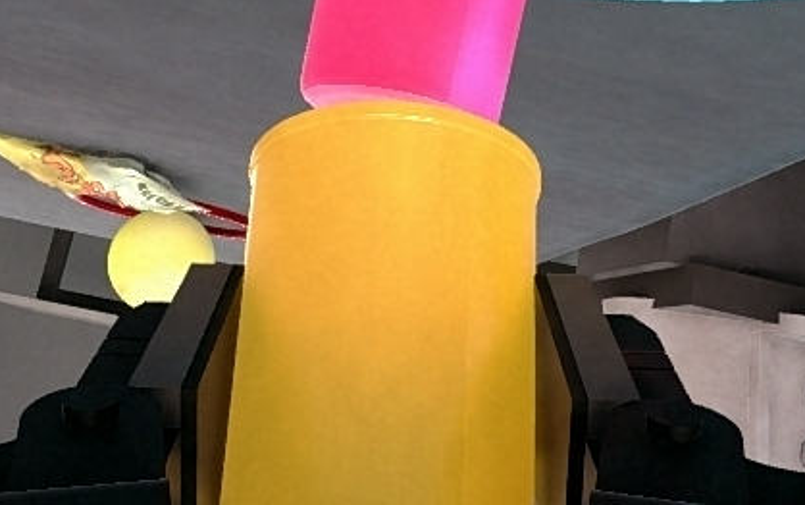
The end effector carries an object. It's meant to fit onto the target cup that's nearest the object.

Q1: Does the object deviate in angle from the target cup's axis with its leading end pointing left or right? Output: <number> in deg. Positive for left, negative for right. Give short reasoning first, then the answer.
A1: Leading end at (395, 173)
30 mm back along its center line: (382, 405)
If it were straight, that would be at (347, 412)
The difference has a component of 31.6 px right
At about 8.42 px/mm, that's 31.6 / 8.42 = 3.8 mm
Its tail end leans asin(3.8 / 30) = 7° that way, so its leading end points left
Answer: 7

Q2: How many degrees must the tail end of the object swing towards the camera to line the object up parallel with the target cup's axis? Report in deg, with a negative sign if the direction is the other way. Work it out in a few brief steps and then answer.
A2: If it were straight, the object would be seen about 80° from end-on
It's seen about 63° from end-on
Its tail end leans 80 - 63 = 17° closer to the camera, so its leading end points farther from the camera
Answer: -17

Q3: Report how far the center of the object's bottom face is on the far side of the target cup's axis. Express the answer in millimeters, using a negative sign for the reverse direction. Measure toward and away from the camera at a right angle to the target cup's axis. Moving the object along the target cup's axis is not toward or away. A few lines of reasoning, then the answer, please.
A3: Leading end at (395, 173), target cup at (396, 118)
Gap along the axis ≈ 9.7 mm
Pushed straight on, it lands at (410, 101)
Its miss has a component of 19.4 px closer to the camera
Scale that way ≈ 1.66 px/mm
Offset = 19.4 / 1.66 = 11.7 mm
Answer: -11.7
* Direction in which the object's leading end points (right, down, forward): [0.04, -0.83, 0.55]
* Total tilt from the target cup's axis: 19°
